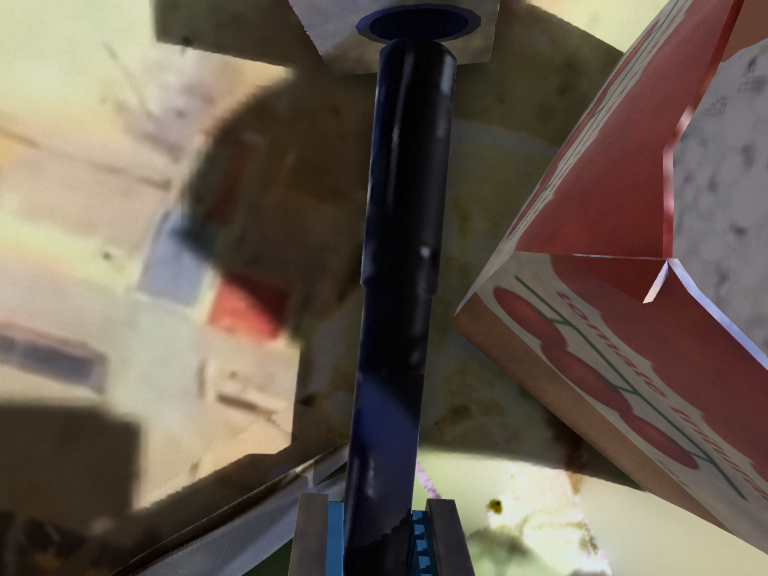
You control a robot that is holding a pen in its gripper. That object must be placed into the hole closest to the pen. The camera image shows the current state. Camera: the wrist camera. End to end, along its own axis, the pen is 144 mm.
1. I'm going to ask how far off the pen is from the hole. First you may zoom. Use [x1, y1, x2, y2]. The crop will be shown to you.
[250, 0, 690, 440]
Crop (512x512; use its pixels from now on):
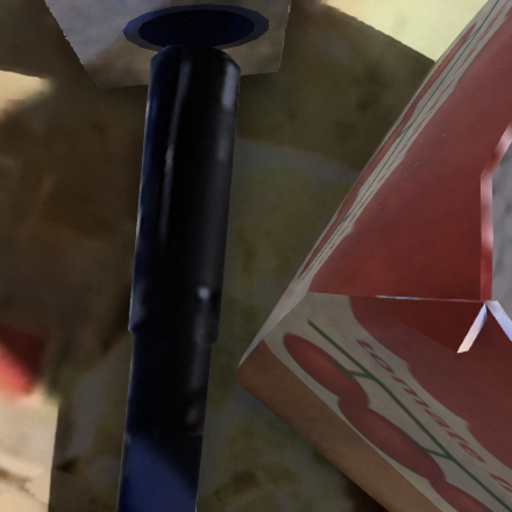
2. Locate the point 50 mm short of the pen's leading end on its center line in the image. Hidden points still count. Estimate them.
(170, 330)
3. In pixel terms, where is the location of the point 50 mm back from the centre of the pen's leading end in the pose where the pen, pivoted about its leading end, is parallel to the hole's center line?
(211, 331)
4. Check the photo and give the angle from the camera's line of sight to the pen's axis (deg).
68°
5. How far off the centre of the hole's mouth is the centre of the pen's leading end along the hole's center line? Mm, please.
1.6 mm
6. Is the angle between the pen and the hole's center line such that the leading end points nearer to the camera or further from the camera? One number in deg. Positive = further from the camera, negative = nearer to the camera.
1
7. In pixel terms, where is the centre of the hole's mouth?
(196, 30)
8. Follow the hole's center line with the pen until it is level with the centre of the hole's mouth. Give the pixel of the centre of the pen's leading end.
(195, 45)
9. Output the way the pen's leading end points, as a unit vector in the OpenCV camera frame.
[0.09, -1.00, 0.00]
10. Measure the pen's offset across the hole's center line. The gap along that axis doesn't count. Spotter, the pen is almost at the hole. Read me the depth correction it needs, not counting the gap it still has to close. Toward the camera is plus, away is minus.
+6.4 mm
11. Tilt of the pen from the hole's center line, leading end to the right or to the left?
right
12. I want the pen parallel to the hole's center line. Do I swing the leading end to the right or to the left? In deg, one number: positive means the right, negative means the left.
-8
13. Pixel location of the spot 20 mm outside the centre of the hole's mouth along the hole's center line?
(202, 147)
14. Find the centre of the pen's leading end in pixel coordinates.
(196, 54)
